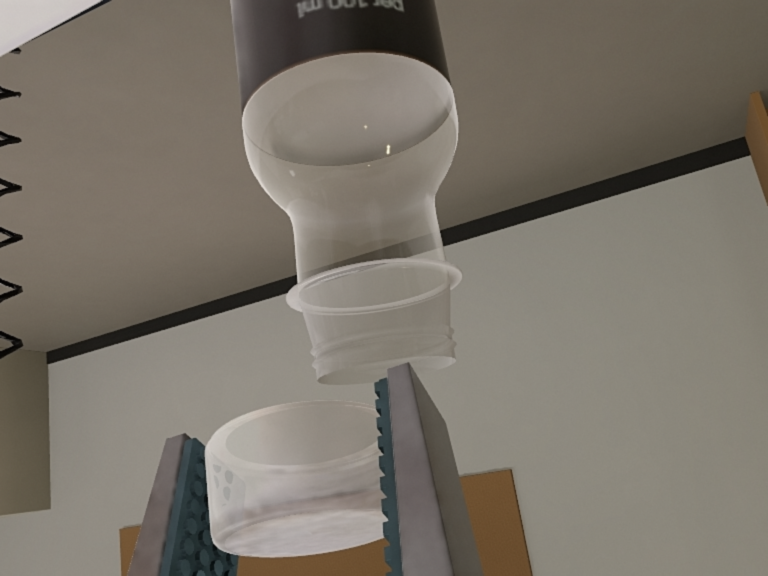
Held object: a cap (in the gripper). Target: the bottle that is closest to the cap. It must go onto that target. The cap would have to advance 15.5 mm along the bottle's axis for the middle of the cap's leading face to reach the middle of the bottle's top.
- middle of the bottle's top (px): (385, 358)
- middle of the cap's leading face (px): (306, 438)
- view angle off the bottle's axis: 80.4°
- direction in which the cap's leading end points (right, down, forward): [-0.14, -0.83, 0.53]
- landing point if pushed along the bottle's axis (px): (297, 367)

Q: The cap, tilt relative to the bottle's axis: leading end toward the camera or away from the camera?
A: away

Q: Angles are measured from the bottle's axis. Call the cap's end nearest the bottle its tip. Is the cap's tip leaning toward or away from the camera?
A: It's leaning away from the camera.

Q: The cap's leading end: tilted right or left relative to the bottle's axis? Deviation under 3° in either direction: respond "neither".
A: neither

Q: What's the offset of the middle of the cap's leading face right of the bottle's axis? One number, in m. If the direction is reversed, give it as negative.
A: -0.0198

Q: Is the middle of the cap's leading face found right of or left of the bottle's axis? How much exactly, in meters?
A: left, 0.0198 m

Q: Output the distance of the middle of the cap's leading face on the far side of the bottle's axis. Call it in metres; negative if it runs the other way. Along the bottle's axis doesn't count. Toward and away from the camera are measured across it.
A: -0.0041
